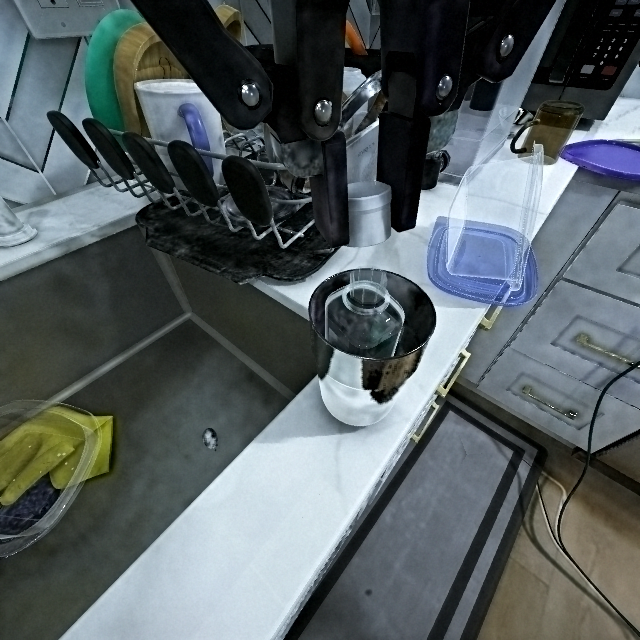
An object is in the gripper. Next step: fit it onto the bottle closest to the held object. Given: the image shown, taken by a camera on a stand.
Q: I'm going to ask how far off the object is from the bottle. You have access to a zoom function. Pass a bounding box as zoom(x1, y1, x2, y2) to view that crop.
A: zoom(310, 180, 470, 340)
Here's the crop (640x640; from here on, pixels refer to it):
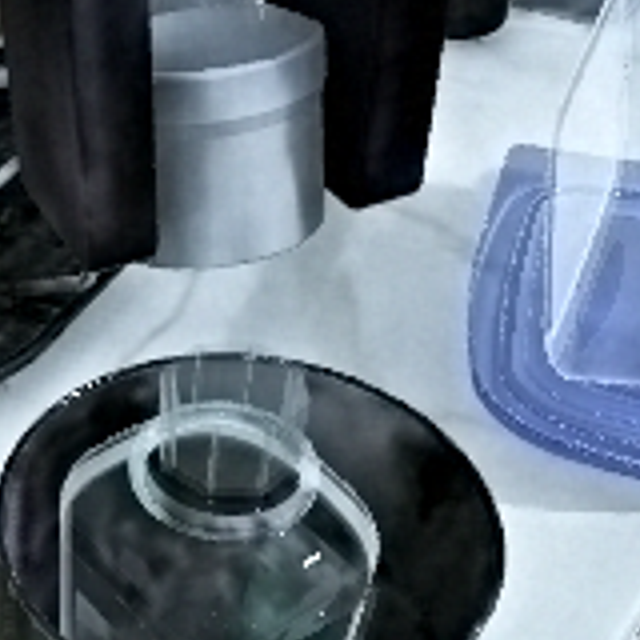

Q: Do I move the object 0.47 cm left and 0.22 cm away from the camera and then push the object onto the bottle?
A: No. That move goes the wrong way. Tilt the object's tail end 9° right and 8° toward the camera, pivoting on its leading end. Shift the object 0.47 cm right and 0.22 cm away from the camera. Then guide it straight on.

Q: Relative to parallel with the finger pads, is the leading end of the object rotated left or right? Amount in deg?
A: 0°
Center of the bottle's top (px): (235, 384)
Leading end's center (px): (212, 223)
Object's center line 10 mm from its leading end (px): (206, 128)
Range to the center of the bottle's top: 14.5 cm
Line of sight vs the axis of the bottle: 51°
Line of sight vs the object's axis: 68°
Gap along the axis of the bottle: 2.28 cm
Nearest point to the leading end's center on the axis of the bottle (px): (258, 216)
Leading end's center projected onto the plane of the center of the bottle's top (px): (194, 392)
